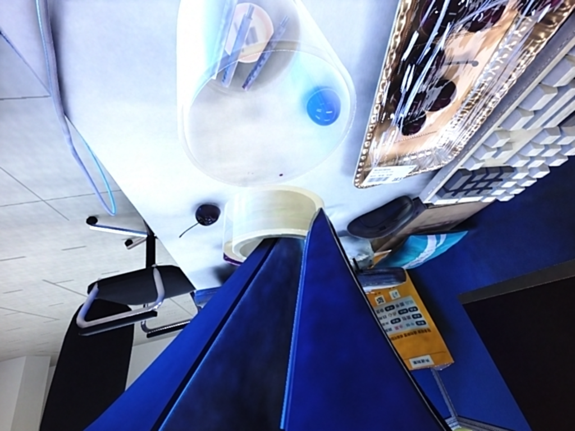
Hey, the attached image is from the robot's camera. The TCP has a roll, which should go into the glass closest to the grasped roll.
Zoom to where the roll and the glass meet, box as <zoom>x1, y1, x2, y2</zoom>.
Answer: <zoom>150, 0, 450, 300</zoom>
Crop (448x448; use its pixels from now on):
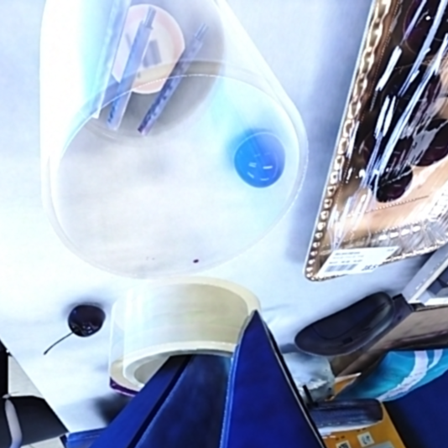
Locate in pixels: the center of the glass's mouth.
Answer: [183, 203]
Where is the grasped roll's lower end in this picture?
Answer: [187, 315]
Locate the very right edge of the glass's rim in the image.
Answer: [299, 170]
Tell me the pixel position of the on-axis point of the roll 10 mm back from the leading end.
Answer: [188, 348]
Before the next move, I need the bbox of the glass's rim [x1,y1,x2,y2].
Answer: [54, 75, 300, 276]
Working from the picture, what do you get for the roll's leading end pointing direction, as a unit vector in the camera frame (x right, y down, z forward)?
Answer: [-0.06, -0.90, 0.44]
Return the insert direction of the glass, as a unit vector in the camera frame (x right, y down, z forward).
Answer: [-0.24, -0.86, 0.46]
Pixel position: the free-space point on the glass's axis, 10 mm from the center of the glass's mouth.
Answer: [190, 227]
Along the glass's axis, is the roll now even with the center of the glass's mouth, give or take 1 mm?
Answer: no
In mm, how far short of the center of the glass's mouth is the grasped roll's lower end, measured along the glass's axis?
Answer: 34.3 mm
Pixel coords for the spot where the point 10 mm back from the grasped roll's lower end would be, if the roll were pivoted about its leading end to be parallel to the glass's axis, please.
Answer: [195, 346]
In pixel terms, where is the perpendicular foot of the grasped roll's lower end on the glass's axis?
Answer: [211, 295]
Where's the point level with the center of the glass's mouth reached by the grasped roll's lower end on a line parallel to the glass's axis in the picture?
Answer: [163, 225]
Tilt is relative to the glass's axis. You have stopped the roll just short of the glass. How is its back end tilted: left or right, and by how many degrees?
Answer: Left, 11°
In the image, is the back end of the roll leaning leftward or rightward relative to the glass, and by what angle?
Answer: Leftward, 11°
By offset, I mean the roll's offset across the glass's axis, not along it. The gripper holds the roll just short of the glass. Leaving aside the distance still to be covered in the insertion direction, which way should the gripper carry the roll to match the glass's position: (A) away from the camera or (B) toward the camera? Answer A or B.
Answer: B
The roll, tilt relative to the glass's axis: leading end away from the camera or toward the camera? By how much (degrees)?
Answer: toward, 1 degree
